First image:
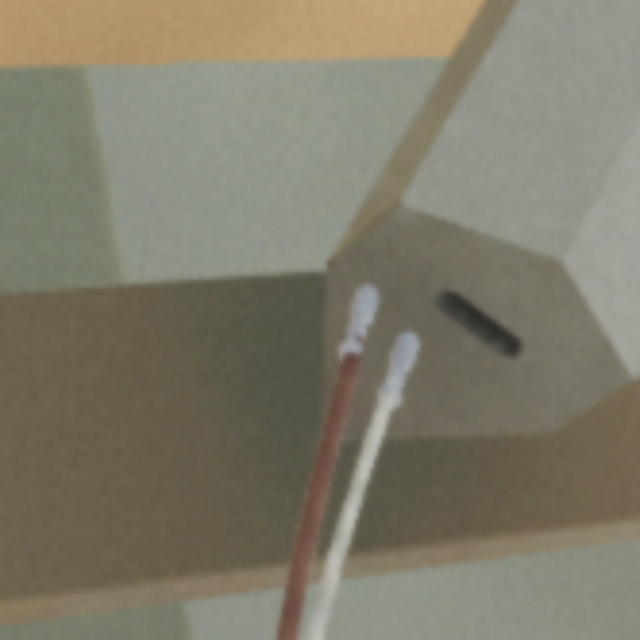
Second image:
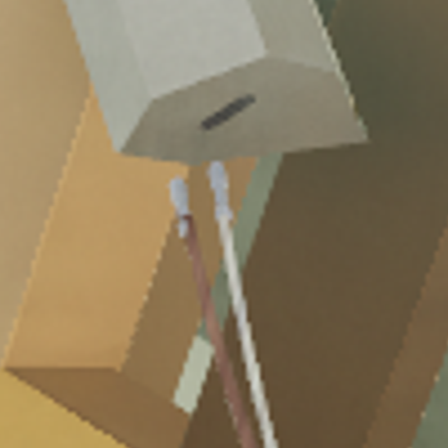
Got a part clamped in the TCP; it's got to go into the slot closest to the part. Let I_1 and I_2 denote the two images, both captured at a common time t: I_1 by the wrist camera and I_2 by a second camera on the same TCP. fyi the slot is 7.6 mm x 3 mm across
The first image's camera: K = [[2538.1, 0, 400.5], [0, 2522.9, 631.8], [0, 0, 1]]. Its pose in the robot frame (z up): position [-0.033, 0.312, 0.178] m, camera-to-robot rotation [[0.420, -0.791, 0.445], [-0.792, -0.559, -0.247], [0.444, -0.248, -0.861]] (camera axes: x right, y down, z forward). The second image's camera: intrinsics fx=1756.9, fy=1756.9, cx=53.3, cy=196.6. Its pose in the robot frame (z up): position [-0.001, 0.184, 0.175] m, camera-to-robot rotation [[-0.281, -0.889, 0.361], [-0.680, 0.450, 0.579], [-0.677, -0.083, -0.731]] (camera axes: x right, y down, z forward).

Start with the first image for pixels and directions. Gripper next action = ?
Tilt the part's rear end 10° left and 17° farther from the camera, pivoting on its leading end. Roll it 17° counterclockwise, as seen from its rear end. Move the part 6 mm right and 1 mm farther from the camera. Then push it straight in.
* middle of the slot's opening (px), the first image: (478, 323)
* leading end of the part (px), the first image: (389, 312)
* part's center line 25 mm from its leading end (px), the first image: (322, 561)
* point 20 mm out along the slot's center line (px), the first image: (360, 536)
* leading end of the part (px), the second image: (195, 171)
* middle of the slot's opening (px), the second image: (225, 113)
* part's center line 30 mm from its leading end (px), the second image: (251, 407)
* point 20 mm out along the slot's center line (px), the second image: (288, 285)
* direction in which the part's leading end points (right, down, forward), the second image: [-0.13, -0.76, 0.63]
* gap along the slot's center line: 4 mm
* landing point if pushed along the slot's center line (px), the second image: (184, 140)
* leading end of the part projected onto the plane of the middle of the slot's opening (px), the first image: (411, 274)

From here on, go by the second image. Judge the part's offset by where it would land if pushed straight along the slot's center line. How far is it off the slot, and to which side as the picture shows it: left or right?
5 mm to the left
